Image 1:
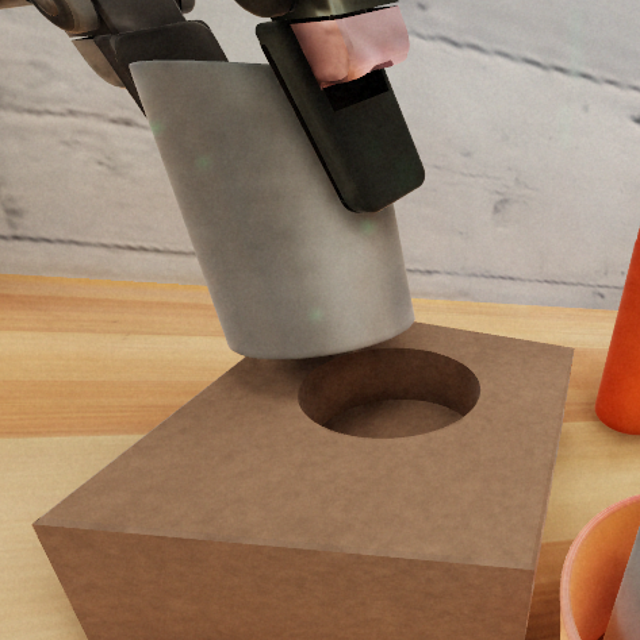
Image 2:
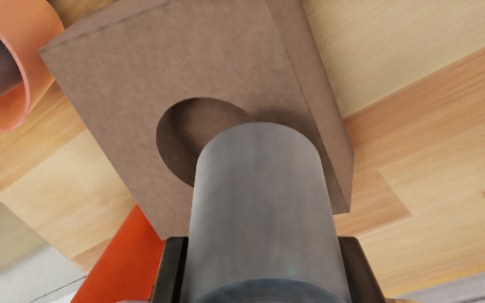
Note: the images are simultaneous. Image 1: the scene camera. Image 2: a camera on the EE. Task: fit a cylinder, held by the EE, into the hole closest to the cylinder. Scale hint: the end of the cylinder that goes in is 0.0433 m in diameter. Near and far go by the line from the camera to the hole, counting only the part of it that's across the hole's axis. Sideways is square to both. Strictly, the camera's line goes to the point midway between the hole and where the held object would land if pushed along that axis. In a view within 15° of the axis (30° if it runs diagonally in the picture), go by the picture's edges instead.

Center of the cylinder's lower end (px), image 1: (328, 329)
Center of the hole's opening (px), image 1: (395, 387)
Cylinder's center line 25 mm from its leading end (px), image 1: (303, 236)
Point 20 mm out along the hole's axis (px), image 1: (393, 324)
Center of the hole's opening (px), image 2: (212, 149)
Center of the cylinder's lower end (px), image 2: (258, 172)
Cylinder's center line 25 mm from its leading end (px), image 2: (261, 225)
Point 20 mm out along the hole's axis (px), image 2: (196, 183)
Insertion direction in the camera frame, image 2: [0.23, -0.58, 0.78]
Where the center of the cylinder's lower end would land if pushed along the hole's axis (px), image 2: (265, 152)
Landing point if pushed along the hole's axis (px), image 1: (331, 365)
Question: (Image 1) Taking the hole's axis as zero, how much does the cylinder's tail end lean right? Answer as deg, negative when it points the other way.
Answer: -8
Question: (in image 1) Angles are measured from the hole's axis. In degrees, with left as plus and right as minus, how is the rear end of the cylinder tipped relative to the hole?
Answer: +8°
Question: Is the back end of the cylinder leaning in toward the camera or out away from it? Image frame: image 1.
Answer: away
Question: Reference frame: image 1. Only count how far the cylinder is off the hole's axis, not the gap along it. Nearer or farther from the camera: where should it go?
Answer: nearer
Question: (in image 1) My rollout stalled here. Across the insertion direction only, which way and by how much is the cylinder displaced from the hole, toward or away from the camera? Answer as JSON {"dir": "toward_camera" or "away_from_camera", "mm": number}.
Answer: {"dir": "away_from_camera", "mm": 13.3}
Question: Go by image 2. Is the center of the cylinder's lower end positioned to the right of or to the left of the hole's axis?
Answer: Right
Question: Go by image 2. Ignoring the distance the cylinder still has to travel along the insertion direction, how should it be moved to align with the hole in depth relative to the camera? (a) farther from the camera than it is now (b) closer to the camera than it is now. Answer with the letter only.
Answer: a
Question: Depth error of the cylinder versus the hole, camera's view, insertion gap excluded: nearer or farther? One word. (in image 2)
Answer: nearer
